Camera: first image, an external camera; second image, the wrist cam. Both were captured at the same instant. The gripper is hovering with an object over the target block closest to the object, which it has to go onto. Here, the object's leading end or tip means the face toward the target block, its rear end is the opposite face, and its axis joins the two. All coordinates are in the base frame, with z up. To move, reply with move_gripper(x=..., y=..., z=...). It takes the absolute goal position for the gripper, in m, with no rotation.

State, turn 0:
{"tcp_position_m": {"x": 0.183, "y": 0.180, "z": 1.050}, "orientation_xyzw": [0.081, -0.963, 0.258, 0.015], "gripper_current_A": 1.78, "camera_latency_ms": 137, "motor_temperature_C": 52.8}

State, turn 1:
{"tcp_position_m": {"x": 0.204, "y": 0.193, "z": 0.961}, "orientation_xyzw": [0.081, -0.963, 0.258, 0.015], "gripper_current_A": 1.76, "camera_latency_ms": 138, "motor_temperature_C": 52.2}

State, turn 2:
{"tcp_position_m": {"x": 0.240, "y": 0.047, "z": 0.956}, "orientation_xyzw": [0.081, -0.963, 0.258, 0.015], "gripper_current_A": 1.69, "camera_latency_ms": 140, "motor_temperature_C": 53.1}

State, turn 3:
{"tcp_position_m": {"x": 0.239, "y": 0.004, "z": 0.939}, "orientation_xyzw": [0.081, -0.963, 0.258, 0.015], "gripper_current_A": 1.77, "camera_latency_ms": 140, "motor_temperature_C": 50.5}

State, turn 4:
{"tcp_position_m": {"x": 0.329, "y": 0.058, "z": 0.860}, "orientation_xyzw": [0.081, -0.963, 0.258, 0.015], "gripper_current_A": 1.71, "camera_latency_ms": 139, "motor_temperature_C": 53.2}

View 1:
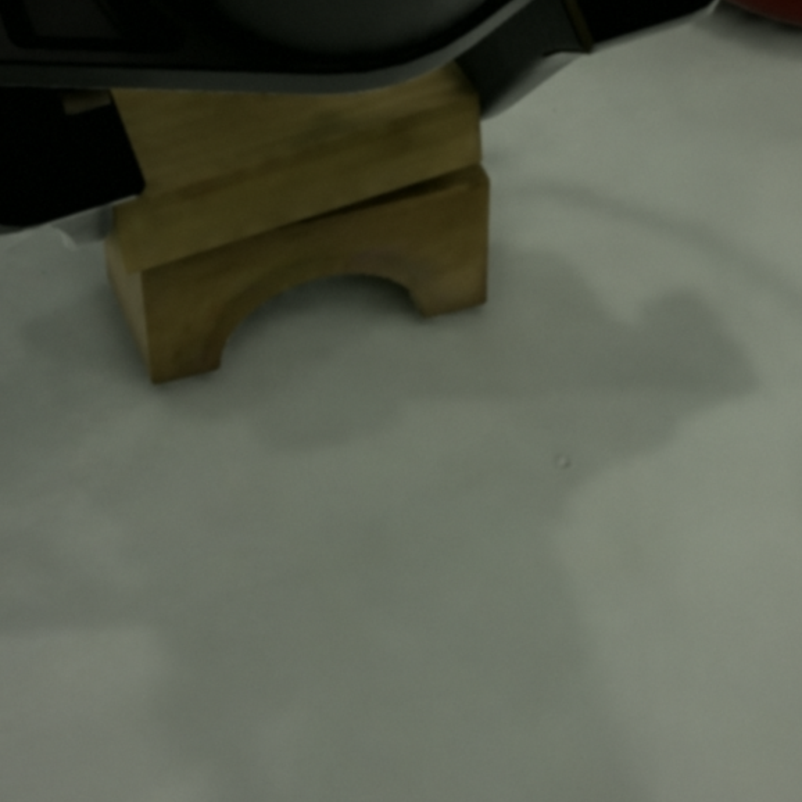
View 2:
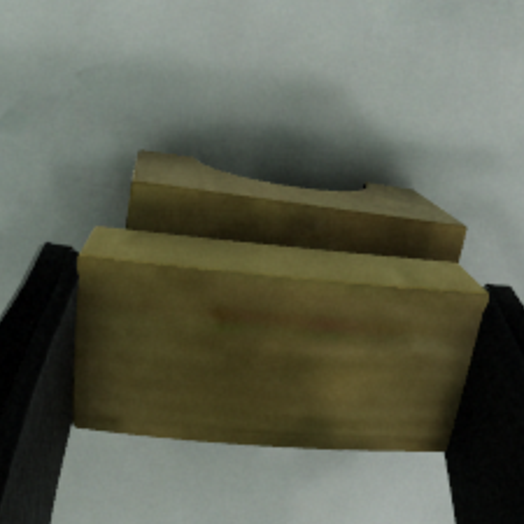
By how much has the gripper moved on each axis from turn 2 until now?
{"x": 0.089, "y": 0.011, "z": -0.096}
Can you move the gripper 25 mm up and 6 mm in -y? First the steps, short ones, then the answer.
Now at {"x": 0.329, "y": 0.058, "z": 0.860}
Move by {"x": 0.000, "y": -0.006, "z": 0.025}
x: 0.329 + 0.000 = 0.329
y: 0.058 - 0.006 = 0.052
z: 0.860 + 0.025 = 0.885
Answer: move_gripper(x=0.329, y=0.052, z=0.885)
